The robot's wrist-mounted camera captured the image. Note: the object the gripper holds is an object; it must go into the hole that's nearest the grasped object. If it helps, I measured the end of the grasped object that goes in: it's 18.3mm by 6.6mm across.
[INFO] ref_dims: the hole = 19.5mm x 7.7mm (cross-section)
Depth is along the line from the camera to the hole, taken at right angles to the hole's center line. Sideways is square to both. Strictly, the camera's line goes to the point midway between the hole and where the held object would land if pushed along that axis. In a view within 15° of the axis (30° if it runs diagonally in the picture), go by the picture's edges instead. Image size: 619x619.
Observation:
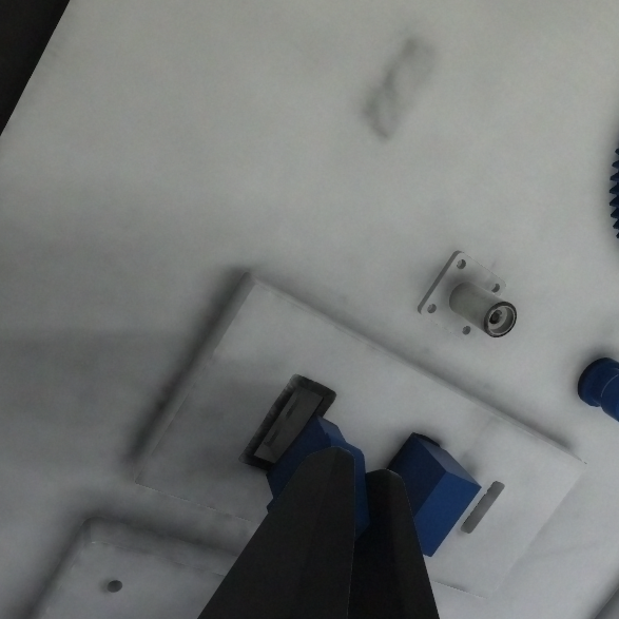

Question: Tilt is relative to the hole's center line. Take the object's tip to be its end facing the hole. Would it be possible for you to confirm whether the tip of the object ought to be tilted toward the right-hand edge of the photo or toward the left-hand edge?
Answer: It ought to be tilted toward the left-hand edge.
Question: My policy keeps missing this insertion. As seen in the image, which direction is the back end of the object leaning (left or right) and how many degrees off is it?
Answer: Left, 5 degrees
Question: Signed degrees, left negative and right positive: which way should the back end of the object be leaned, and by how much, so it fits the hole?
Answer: +5°
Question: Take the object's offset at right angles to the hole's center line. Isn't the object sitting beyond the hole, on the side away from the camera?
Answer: Yes
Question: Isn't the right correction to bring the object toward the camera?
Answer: Yes
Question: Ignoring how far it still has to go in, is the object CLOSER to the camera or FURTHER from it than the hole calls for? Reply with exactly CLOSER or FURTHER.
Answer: FURTHER
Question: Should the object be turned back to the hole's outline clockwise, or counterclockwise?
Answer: counterclockwise
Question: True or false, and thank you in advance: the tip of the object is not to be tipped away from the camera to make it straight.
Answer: False
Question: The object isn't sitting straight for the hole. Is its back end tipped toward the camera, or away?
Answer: Away
